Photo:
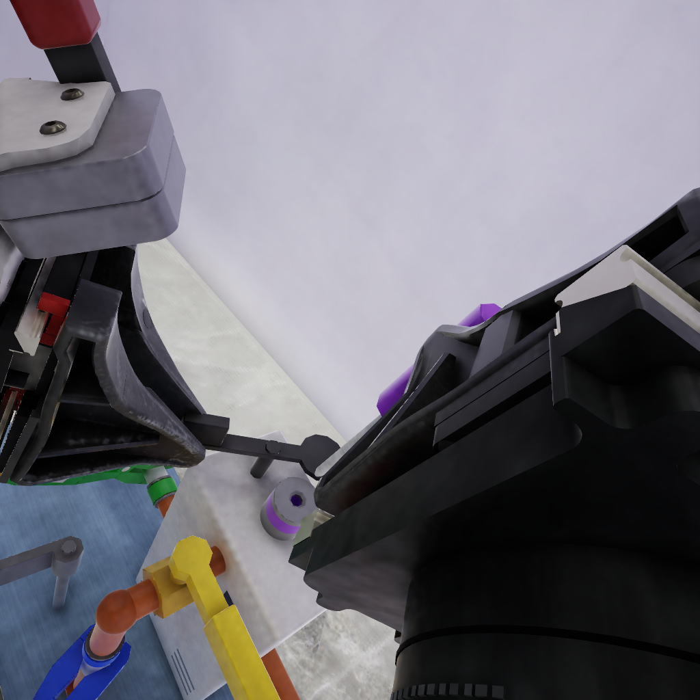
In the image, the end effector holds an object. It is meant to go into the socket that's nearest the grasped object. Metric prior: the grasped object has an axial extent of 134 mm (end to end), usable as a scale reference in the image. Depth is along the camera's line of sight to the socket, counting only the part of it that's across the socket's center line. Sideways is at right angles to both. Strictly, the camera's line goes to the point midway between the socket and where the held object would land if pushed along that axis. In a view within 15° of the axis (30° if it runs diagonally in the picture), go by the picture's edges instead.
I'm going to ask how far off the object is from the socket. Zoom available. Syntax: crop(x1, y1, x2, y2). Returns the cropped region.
crop(260, 420, 370, 530)
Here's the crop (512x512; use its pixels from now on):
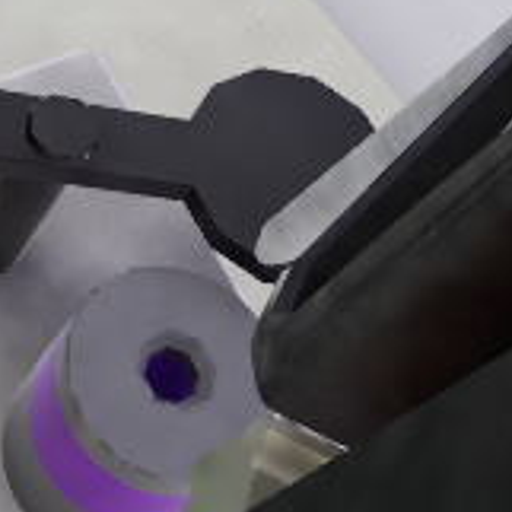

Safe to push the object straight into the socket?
No. Tilt the object's upper end 6° to the left, pivoting on its lower end. Move the object 0.7 mm to the right and 2.1 mm further from the camera. Then guide it straight in.
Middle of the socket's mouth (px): x=176, y=369
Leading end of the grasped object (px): x=264, y=254
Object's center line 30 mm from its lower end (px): x=400, y=142
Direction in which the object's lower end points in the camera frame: [-0.51, 0.55, 0.66]
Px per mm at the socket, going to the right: 8.3
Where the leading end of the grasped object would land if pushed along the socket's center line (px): x=162, y=377
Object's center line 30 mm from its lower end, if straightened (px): x=379, y=114
